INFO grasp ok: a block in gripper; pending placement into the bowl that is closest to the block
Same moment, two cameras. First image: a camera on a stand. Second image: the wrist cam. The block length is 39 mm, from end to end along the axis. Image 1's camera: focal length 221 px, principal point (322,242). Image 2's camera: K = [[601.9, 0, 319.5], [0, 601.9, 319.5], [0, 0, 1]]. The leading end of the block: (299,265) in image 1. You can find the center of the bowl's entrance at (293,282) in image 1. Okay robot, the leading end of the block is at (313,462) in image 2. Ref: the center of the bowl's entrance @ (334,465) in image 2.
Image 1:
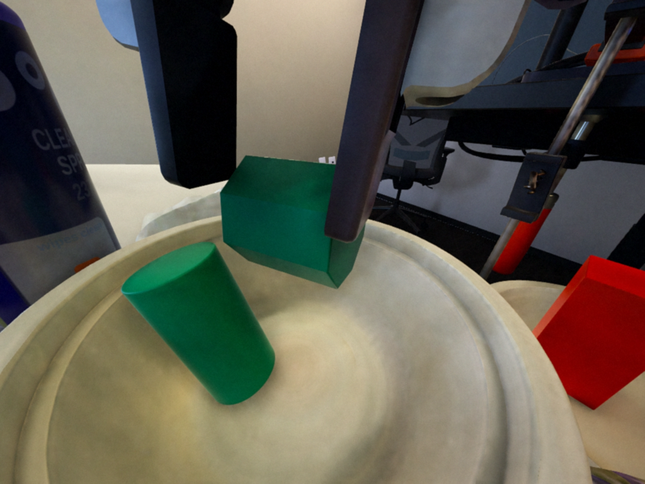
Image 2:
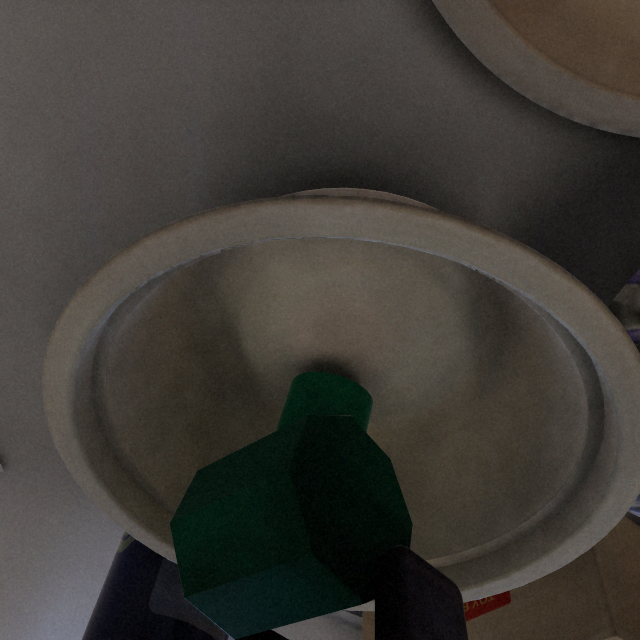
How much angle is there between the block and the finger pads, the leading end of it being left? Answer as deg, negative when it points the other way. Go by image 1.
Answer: -7
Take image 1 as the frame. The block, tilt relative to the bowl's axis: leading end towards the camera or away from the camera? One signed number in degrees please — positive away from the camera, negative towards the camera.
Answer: -8
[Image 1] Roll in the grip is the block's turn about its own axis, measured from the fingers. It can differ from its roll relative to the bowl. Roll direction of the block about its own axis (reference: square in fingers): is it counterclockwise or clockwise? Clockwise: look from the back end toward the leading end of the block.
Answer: clockwise
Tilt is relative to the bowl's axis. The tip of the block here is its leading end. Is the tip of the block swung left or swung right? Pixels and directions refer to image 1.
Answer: It's swung left.
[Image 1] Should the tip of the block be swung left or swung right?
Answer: It should be swung right.
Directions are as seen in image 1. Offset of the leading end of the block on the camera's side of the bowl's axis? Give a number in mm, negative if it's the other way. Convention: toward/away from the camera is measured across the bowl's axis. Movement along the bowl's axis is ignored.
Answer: -6.4
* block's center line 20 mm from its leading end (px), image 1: (303,215)
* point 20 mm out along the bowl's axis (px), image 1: (293,234)
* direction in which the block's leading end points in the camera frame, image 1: [-0.09, 0.93, 0.34]
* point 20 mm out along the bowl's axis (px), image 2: (327,533)
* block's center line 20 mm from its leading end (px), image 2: (292,526)
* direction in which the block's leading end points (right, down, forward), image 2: [0.22, -0.53, 0.82]
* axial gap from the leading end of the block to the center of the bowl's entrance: 3.0 mm
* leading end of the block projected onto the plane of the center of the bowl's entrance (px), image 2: (314,453)
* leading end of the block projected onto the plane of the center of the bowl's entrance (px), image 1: (299,271)
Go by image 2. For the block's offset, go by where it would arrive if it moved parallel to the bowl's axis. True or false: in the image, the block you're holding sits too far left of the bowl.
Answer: True
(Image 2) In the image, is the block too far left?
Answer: Yes
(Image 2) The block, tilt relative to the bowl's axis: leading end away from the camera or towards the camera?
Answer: away
